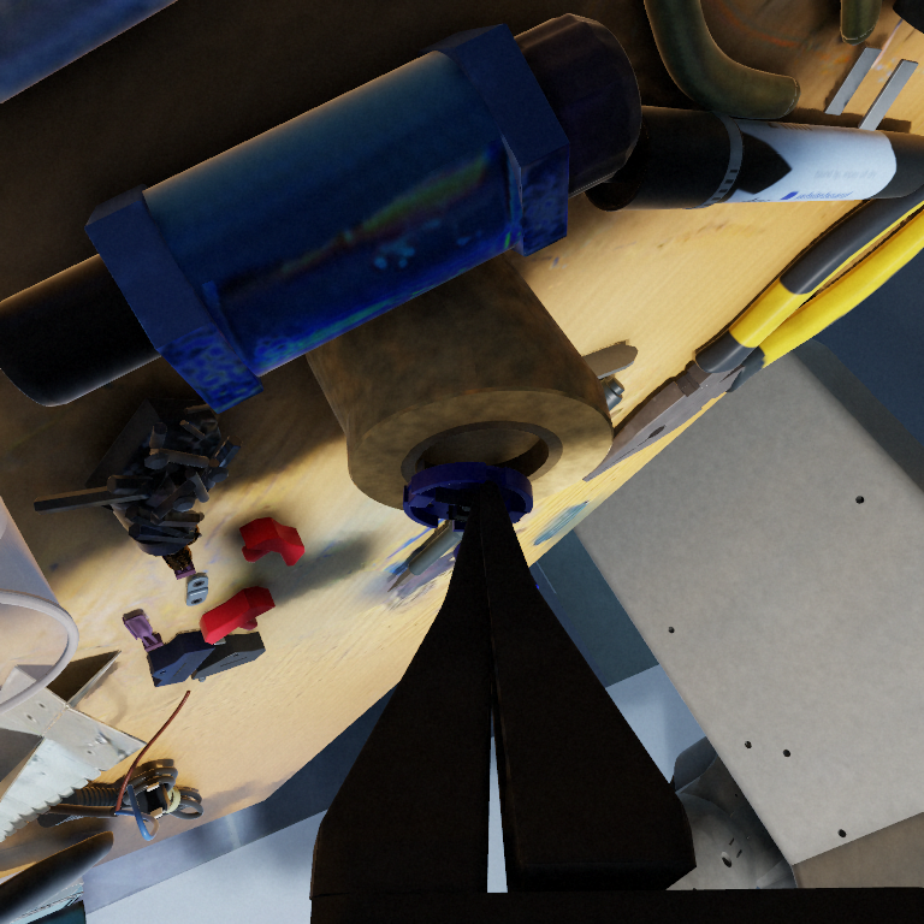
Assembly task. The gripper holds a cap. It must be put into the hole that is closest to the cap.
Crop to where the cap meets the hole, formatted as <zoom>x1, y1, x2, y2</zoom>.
<zoom>320, 280, 620, 580</zoom>
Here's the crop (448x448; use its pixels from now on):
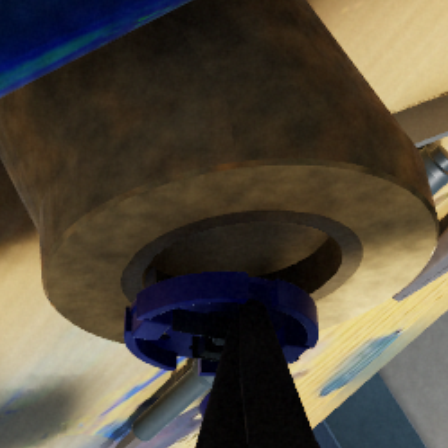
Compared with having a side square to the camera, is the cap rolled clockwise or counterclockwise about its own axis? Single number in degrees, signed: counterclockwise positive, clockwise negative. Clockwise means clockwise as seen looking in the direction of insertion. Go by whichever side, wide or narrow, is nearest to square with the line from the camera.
-24
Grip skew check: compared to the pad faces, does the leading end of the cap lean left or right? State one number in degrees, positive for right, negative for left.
0
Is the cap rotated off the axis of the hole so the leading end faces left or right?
right
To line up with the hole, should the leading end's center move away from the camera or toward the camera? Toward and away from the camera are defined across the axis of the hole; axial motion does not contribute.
away
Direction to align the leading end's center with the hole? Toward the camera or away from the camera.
away
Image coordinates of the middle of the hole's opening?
[242, 272]
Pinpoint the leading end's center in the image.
[220, 284]
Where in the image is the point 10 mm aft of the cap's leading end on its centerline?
[221, 348]
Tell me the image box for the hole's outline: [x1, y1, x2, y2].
[141, 221, 341, 315]
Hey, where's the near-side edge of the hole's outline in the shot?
[236, 223]
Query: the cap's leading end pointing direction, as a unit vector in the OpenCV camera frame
[-0.01, -0.89, 0.46]
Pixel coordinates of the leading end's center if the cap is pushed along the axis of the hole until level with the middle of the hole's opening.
[217, 266]
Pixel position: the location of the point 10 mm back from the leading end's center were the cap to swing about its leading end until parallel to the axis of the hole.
[229, 348]
